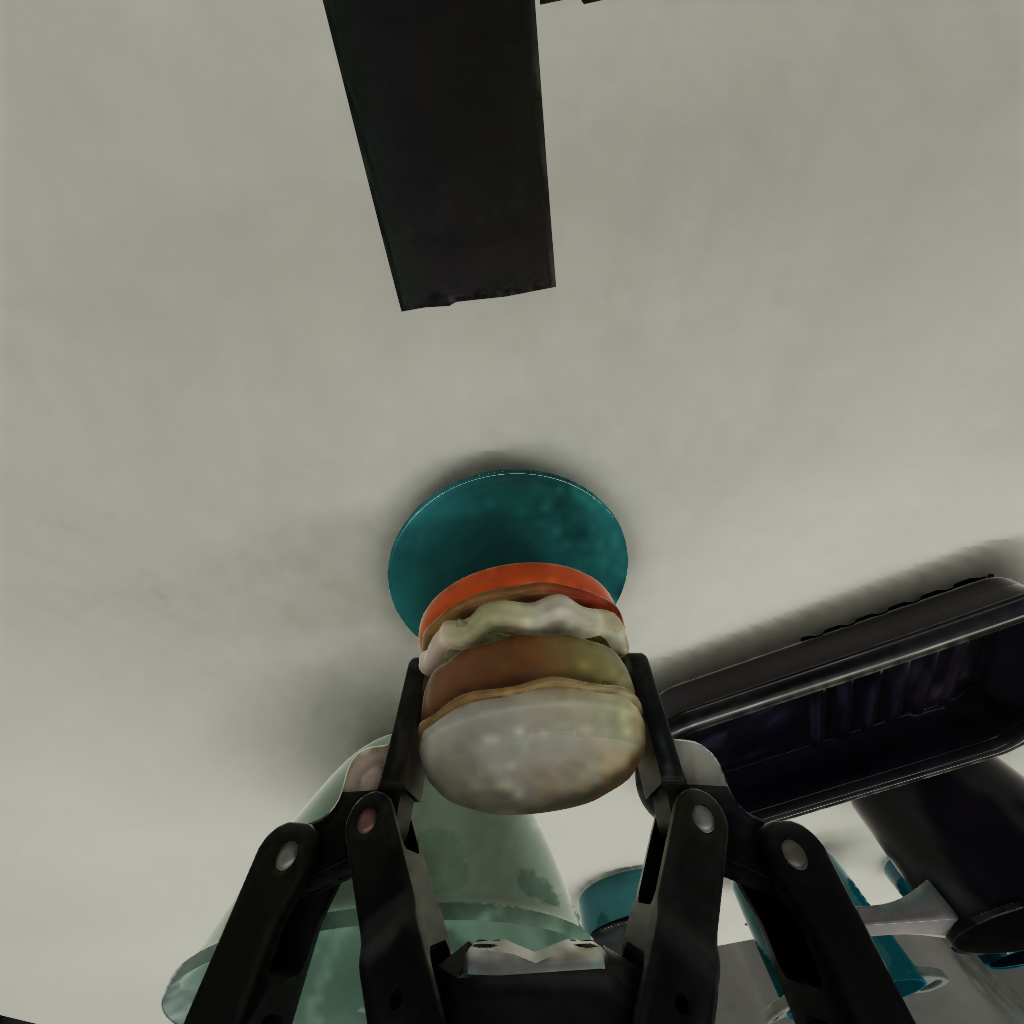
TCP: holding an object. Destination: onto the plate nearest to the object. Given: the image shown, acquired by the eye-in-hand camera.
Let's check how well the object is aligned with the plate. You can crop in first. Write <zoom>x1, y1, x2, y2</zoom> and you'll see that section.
<zoom>300, 350, 830, 880</zoom>
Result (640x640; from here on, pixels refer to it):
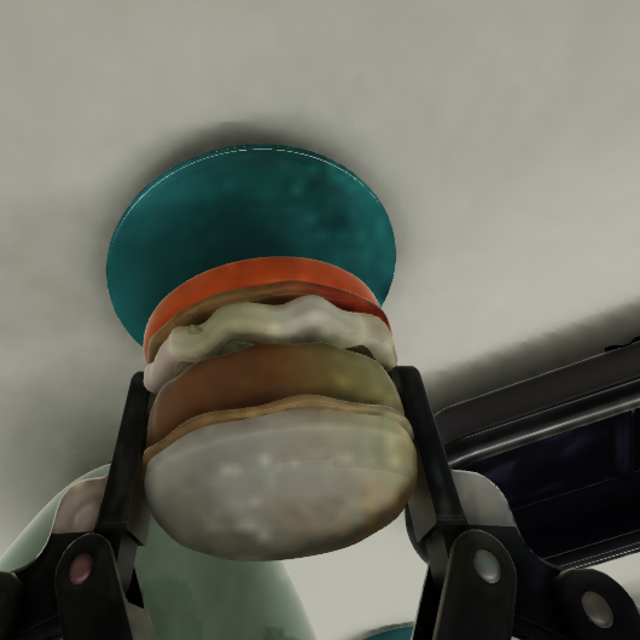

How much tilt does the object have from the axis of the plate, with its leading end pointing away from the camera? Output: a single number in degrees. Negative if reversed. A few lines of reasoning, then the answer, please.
Leading end at [262, 326]
50 mm back along its center line: [285, 505]
If it were straight, that would be at [284, 483]
The difference has a component of 29.2 px further from the camera
At about 2.33 px/mm, that's 29.2 / 2.33 = 12.5 mm
Its tail end leans asin(12.5 / 50) = 14° that way, so its leading end points nearer to the camera
Answer: -14

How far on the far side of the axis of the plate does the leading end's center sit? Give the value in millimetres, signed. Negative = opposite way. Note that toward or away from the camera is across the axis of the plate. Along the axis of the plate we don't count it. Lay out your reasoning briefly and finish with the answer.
Leading end at [262, 326], plate at [255, 282]
Gap along the axis ≈ 11.5 mm
Pushed straight on, it lands at [259, 303]
Its miss has a component of 21.4 px further from the camera
Scale that way ≈ 2.18 px/mm
Offset = 21.4 / 2.18 = 9.8 mm
Answer: 9.8

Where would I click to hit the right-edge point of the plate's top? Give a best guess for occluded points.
[397, 262]

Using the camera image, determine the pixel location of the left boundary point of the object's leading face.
[152, 340]

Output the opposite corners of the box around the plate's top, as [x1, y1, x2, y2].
[105, 146, 394, 382]

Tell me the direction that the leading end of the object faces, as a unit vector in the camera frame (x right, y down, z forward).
[-0.10, -0.65, 0.75]

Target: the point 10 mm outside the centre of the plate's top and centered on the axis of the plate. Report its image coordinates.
[257, 301]
